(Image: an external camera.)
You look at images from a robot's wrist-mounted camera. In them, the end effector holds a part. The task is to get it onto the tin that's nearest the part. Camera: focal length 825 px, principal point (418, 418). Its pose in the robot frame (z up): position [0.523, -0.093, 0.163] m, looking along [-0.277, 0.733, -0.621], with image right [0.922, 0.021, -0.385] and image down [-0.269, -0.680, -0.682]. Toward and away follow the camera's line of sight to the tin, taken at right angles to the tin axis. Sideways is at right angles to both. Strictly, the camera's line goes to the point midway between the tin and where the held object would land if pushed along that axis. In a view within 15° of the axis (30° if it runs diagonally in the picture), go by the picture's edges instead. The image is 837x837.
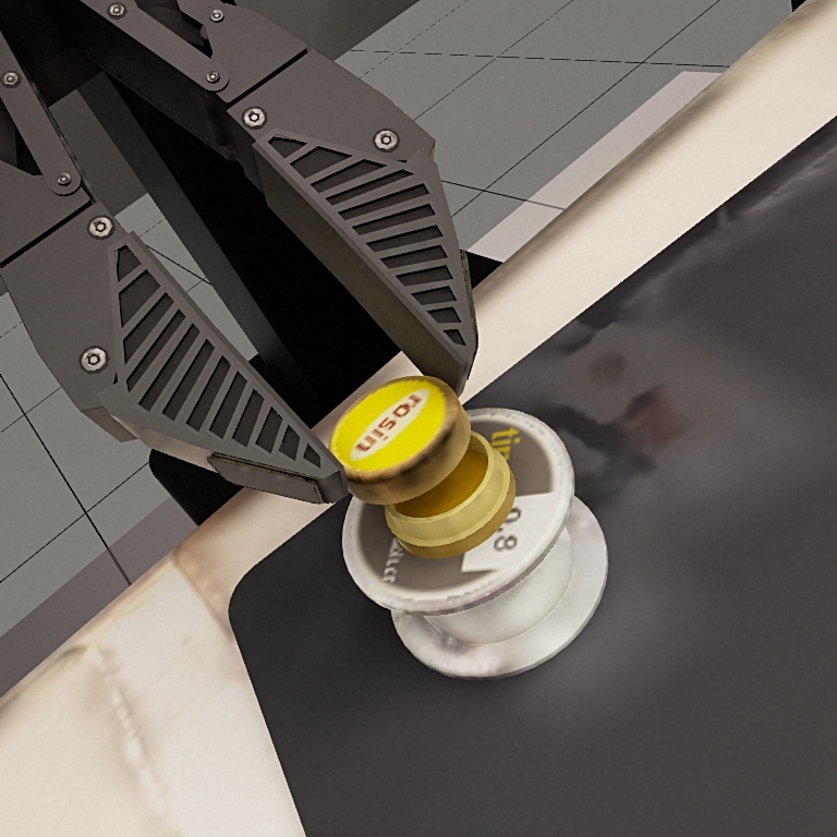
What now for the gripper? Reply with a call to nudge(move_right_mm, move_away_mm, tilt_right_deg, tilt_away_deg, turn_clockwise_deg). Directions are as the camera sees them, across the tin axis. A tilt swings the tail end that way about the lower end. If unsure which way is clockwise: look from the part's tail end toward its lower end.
nudge(2.9, -1.9, 1, 0, 0)
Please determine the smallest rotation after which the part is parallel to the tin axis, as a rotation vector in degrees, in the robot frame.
[0, 1, 0]
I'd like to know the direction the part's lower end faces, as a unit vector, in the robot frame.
[0.02, 0.01, -1.00]
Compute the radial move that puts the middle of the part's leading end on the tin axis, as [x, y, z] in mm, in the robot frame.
[3.4, -0.6, 0.0]
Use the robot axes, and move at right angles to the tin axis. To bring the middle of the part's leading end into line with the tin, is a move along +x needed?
yes
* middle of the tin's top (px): (435, 472)
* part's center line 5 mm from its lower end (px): (395, 433)
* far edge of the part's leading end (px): (384, 412)
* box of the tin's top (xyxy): [379, 428, 493, 521]
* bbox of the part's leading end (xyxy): [343, 397, 470, 504]
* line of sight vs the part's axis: 50 deg
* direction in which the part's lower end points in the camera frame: [0.40, 0.67, 0.62]
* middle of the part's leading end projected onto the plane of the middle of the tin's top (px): (421, 474)
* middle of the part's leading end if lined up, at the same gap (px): (420, 446)
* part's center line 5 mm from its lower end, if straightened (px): (396, 432)
